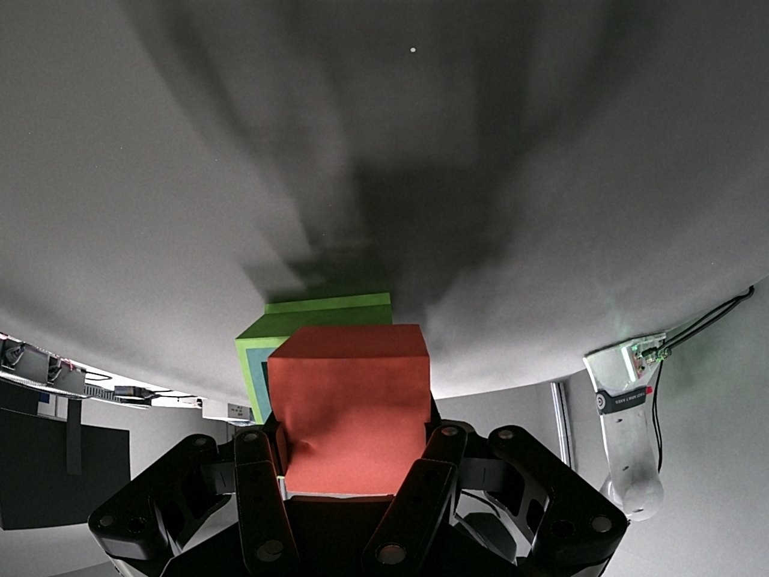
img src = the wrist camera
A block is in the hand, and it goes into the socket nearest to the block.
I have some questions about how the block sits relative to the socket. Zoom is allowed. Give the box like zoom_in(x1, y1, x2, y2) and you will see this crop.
zoom_in(190, 190, 510, 510)
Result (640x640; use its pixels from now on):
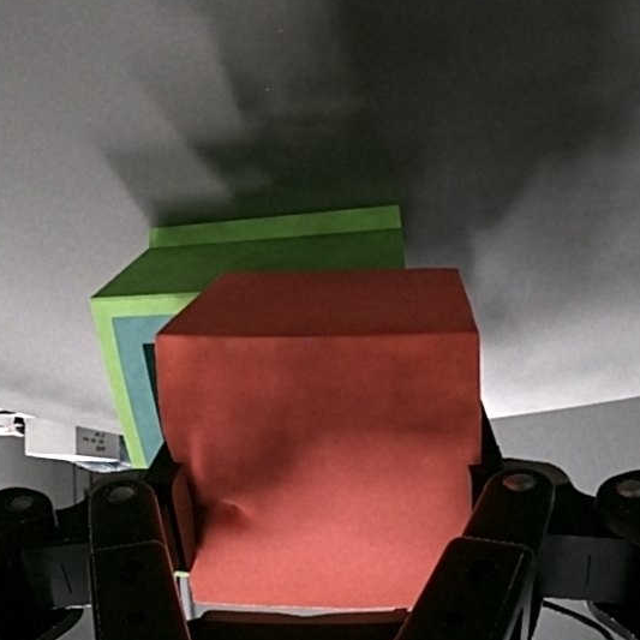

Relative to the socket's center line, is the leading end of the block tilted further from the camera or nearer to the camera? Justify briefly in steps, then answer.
Leading end at (345, 388)
50 mm back along its center line: (334, 485)
If it were straight, that would be at (333, 502)
The difference has a component of 16.3 px nearer to the camera
At about 3.92 px/mm, that's 16.3 / 3.92 = 4.2 mm
Its rear end leans asin(4.2 / 50) = 5° that way, so its leading end points further from the camera
So: Further

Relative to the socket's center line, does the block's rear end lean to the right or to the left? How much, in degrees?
1° left

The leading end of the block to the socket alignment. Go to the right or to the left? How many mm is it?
18.1 mm left

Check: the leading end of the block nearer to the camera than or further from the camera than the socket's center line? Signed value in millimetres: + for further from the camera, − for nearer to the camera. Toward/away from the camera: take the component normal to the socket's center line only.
-26.0

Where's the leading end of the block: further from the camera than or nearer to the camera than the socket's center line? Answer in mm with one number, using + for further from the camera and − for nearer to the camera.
-26.0

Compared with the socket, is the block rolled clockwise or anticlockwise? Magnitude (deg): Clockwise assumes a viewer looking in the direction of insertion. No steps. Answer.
3° clockwise

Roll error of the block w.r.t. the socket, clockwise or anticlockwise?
Clockwise

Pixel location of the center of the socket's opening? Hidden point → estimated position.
(267, 442)

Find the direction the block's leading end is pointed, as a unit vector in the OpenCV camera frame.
[-0.01, -0.12, 0.99]

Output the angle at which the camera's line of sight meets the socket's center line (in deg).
34

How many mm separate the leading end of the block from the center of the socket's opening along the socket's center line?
5.5 mm

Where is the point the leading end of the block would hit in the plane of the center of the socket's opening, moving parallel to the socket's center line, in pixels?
(346, 378)
